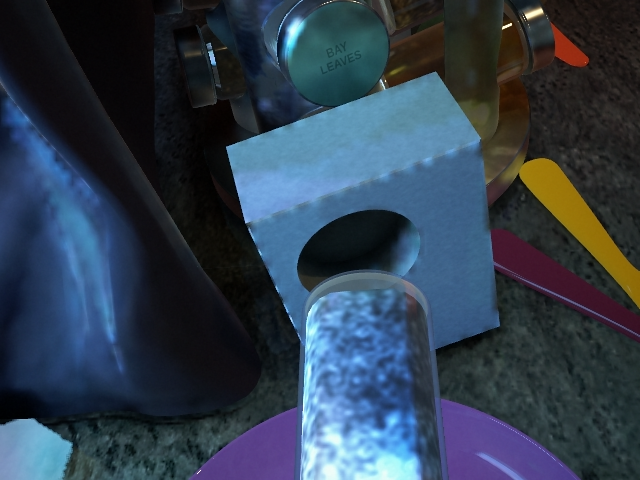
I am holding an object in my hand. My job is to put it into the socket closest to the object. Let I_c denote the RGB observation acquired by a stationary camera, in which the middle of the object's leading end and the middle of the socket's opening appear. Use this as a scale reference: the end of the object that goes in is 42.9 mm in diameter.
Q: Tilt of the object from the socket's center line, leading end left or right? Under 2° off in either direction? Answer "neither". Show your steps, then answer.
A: Leading end at (366,306)
50 mm back along its center line: (369,444)
If it were straight, that would be at (415,436)
The difference has a component of 45.5 px left
At about 3.46 px/mm, that's 45.5 / 3.46 = 13.2 mm
Its rear end leans asin(13.2 / 50) = 15° that way, so its leading end points right
So: right
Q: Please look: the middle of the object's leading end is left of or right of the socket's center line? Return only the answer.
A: left
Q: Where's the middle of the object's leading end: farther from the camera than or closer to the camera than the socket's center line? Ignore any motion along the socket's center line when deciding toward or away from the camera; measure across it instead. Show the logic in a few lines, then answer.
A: Leading end at (366,306), socket at (359,257)
Gap along the axis ≈ 32.1 mm
Pushed straight in, it lands at (341,241)
Its miss has a component of 22.2 px closer to the camera
Scale that way ≈ 1.79 px/mm
Offset = 22.2 / 1.79 = 12.4 mm
So: closer
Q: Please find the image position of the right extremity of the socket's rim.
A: (419,234)
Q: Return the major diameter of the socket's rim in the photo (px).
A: 128 px
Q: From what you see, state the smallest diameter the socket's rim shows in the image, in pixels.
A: 84 px
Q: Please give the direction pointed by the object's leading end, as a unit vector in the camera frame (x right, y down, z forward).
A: [0.02, -0.73, 0.68]
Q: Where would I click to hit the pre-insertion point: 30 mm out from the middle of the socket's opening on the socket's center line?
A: (383,317)
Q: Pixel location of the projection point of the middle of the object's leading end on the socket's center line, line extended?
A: (385,322)
